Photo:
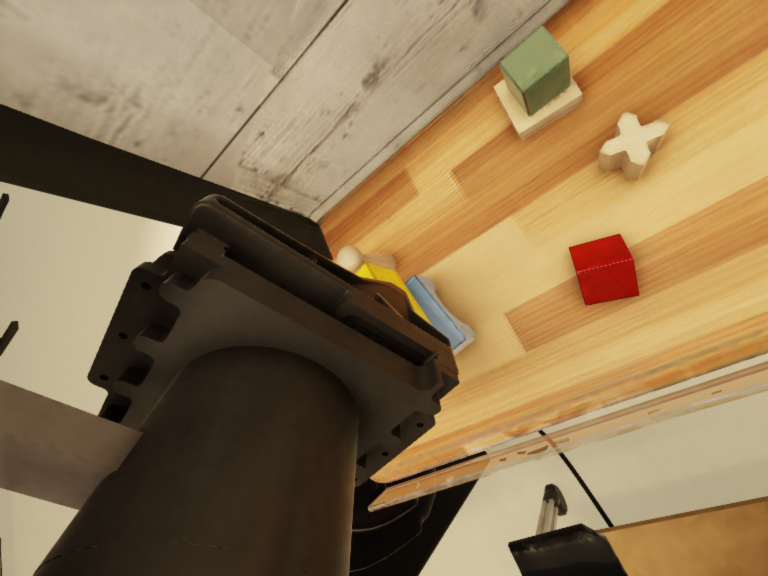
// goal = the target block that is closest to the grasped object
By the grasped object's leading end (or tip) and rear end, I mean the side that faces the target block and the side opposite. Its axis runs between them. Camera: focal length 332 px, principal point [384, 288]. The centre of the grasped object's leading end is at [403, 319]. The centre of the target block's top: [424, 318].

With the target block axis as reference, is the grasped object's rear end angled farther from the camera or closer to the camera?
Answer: Farther

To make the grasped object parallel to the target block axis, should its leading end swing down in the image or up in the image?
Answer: Up

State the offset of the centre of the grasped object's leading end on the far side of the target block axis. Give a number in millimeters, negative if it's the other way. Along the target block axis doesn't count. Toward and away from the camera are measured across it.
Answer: -0.4

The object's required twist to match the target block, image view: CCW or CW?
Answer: CW

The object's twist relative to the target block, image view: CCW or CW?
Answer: CCW

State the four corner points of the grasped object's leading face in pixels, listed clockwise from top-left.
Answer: [396, 271], [444, 342], [411, 372], [371, 300]

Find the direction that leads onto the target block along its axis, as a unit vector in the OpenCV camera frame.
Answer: [0.51, 0.07, 0.86]

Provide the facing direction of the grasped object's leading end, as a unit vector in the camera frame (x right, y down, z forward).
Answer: [0.67, 0.18, 0.72]

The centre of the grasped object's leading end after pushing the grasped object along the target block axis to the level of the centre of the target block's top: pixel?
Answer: [424, 318]

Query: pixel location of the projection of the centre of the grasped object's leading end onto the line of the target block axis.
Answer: [403, 318]
